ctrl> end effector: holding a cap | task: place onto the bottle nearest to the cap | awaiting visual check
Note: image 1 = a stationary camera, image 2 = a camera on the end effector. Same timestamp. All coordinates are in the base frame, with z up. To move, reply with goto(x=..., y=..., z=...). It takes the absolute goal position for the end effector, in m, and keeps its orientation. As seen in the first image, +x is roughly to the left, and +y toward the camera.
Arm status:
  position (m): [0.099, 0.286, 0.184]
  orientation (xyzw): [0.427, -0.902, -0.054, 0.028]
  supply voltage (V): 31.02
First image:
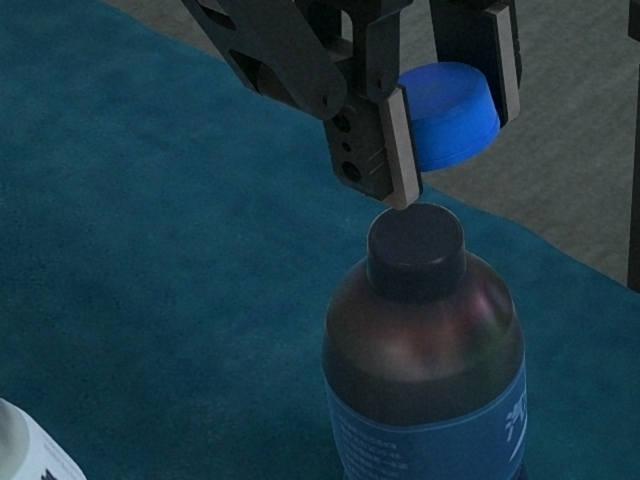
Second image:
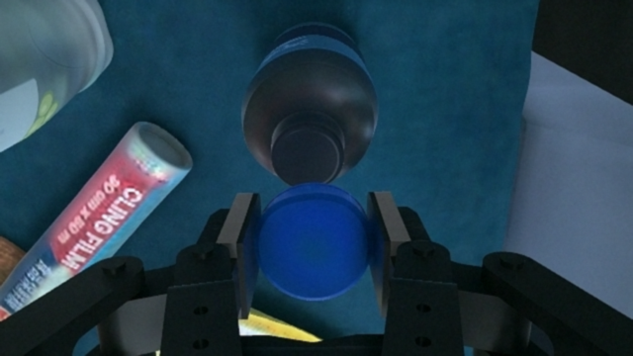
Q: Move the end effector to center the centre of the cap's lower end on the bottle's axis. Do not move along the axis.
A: goto(x=0.106, y=0.283, z=0.184)

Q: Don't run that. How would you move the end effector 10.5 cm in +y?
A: goto(x=0.099, y=0.391, z=0.184)
